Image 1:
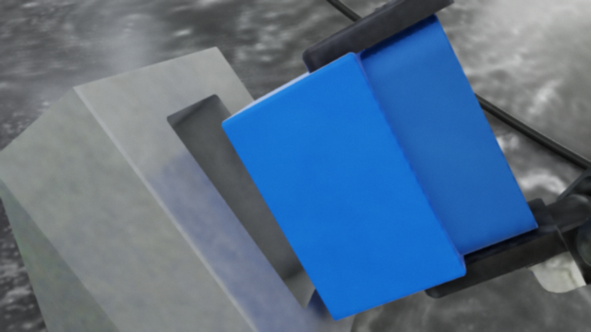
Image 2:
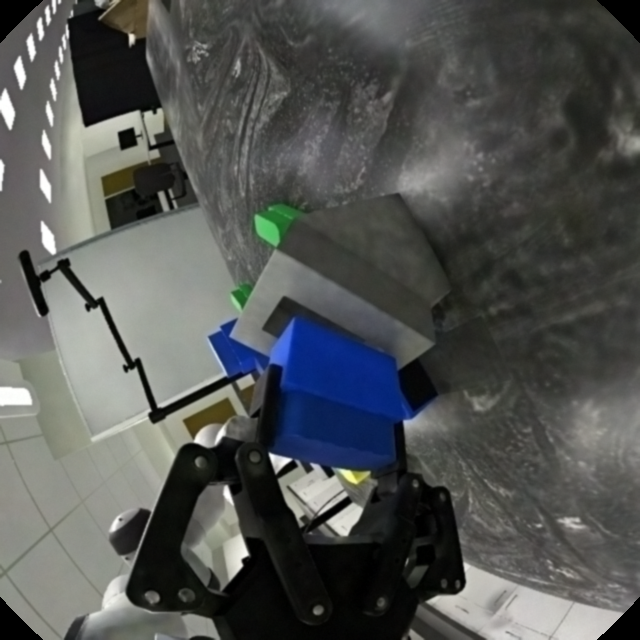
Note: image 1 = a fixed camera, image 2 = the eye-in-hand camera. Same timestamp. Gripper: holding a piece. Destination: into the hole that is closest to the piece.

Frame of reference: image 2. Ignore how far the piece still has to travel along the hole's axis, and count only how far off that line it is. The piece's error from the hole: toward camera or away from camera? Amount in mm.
Away from camera, 2 mm.
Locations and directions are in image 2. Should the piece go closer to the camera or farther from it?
Closer
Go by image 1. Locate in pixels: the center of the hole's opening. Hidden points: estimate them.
[257, 194]
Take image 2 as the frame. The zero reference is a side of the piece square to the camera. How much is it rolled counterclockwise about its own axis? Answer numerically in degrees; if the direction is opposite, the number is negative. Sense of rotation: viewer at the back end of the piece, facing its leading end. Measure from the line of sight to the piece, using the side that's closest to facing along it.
-31
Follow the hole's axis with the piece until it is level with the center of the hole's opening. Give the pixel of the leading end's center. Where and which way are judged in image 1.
[275, 215]
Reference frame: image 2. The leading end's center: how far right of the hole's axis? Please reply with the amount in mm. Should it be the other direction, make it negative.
8
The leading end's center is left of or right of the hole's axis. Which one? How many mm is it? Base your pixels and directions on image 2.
right, 8 mm
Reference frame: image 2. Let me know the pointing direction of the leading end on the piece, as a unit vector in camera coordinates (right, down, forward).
[0.05, -0.70, 0.71]
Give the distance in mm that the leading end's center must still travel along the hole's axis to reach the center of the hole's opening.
7 mm
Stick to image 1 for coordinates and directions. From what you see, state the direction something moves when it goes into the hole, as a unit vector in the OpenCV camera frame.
[-0.78, 0.48, 0.41]
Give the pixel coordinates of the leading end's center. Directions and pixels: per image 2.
[334, 354]
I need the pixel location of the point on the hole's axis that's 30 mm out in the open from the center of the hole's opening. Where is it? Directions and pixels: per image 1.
[339, 143]
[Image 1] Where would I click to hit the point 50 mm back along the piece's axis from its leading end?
[454, 132]
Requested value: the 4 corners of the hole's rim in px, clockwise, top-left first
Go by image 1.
[164, 117], [216, 93], [330, 255], [304, 311]
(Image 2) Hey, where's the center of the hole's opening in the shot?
[322, 340]
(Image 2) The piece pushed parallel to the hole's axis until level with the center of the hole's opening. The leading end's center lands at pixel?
[336, 345]
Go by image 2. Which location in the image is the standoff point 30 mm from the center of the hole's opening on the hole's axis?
[312, 384]
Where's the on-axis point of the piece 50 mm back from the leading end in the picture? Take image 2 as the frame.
[332, 439]
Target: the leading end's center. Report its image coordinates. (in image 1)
[292, 205]
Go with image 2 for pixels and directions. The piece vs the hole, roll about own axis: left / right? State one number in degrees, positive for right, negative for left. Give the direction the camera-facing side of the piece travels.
-1
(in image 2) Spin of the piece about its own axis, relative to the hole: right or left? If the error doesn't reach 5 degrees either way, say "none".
none
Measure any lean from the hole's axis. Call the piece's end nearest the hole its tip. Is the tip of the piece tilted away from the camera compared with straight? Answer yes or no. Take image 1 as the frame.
no
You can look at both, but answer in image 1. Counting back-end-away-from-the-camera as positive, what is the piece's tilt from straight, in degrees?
5 degrees
